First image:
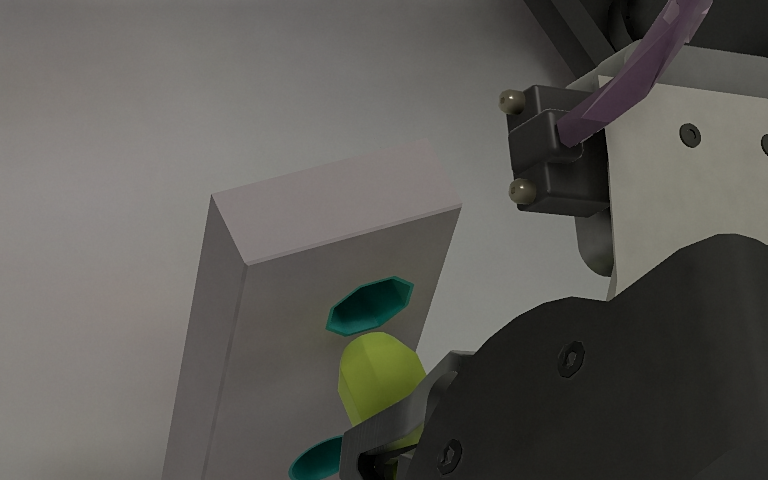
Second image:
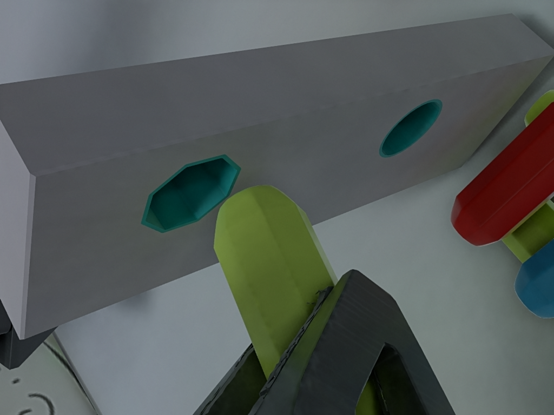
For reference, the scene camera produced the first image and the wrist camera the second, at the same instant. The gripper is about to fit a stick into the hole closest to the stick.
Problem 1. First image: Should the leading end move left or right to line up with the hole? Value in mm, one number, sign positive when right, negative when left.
4.9
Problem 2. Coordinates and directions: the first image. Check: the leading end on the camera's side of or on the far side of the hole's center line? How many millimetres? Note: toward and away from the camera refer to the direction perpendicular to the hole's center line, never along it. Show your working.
The first image: leading end at (367, 350), hole at (369, 306)
The second image: leading end at (247, 201), hole at (192, 195)
Let g be the gap along the axis, d the offset away from the first image's camera, and s the offset to the right in the first image
s ≈ -4.9 mm
In the first image it looks 8.8 mm out along the axis: 0.89 g + 0.46 d = 8.8
In the second image it looks 8.6 mm across the axis (right is positive): 0.98 d + 0.18 s = 8.6
Solving: g = 4.9 mm, d = 9.7 mm
=> Far side, 9.7 mm
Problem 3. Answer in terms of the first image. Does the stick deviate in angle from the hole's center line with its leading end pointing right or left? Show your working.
Leading end at (367, 350)
10 mm back along its center line: (381, 382)
If it were straight, that would be at (385, 385)
The difference has a component of 2.0 px left
At about 4.38 px/mm, that's 2.0 / 4.38 = 0.5 mm
Its tail end leans asin(0.5 / 10) = 3° that way, so its leading end points right
=> Right
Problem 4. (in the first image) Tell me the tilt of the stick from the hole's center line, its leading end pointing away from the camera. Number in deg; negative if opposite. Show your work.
Leading end at (367, 350)
10 mm back along its center line: (381, 382)
If it were straight, that would be at (385, 385)
The difference has a component of 3.6 px towards the camera
At about 1.89 px/mm, that's 3.6 / 1.89 = 1.9 mm
Its tail end leans asin(1.9 / 10) = 11° that way, so its leading end points away from the camera
=> 11
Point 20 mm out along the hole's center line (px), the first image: (405, 377)
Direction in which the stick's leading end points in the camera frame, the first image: [-0.32, -0.70, 0.64]
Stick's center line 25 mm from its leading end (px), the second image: (296, 311)
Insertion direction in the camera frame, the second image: [-0.56, -0.74, 0.38]
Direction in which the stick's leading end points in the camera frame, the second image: [-0.39, -0.84, 0.38]
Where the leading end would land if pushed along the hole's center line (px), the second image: (235, 184)
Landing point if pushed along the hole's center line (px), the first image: (359, 333)
